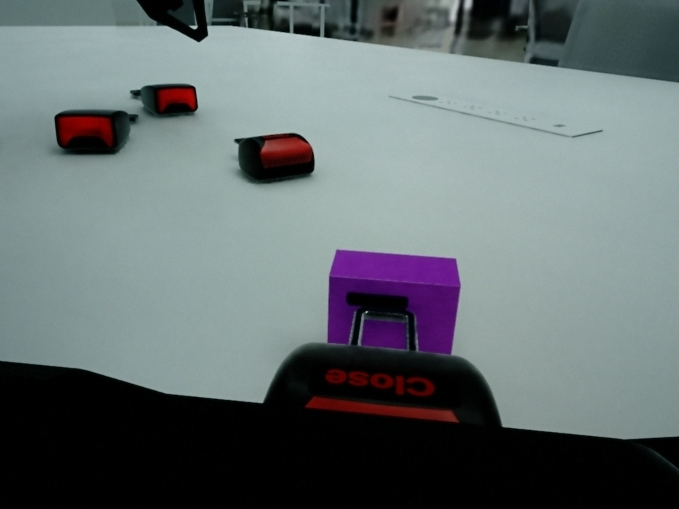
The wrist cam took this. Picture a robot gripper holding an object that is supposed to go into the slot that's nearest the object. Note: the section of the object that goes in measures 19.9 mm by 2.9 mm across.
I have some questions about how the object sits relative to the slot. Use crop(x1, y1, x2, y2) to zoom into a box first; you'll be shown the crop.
crop(200, 199, 510, 509)
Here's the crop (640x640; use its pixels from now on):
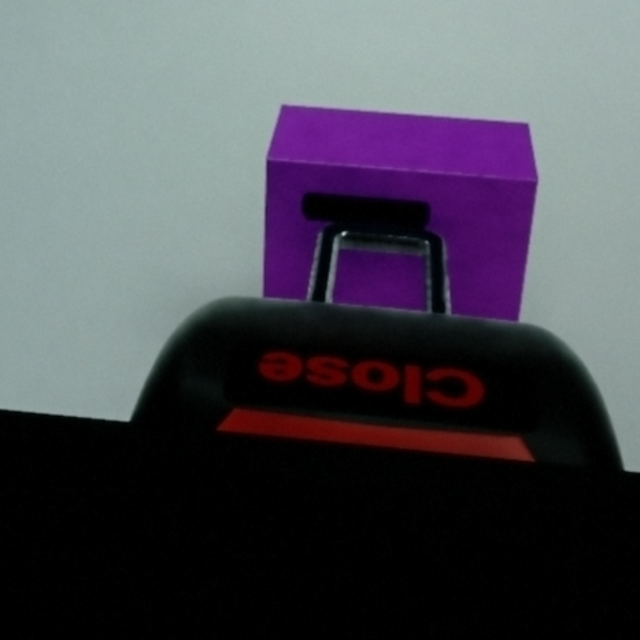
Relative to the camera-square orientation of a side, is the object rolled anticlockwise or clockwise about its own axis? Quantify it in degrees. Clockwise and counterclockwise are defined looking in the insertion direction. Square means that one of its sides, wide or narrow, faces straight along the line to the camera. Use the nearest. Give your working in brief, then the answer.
Across its leading end, its midline runs from (326, 226) to (438, 236)
Square to the camera, that would run from (326, 228) to (438, 235)
So it's rolled about 1° clockwise
Answer: 1 deg clockwise
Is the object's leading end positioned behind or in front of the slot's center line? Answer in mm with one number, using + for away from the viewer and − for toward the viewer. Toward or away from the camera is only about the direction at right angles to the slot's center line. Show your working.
Leading end at (382, 231), slot at (365, 210)
Gap along the axis ≈ 18.2 mm
Pushed straight in, it lands at (386, 178)
Its miss has a component of 34.4 px toward the viewer
Scale that way ≈ 5.03 px/mm
Offset = 34.4 / 5.03 = 6.8 mm
Answer: -6.8
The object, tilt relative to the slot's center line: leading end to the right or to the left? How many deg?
0 deg
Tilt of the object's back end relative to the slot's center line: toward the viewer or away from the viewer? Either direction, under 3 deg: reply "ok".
toward
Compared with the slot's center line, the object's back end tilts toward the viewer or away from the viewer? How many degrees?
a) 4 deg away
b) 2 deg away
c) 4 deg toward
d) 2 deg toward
c
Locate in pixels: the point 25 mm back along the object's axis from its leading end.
(377, 311)
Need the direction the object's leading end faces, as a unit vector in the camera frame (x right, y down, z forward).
[0.10, -0.35, 0.93]
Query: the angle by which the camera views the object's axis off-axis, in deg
26
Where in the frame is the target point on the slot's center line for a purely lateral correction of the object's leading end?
(359, 266)
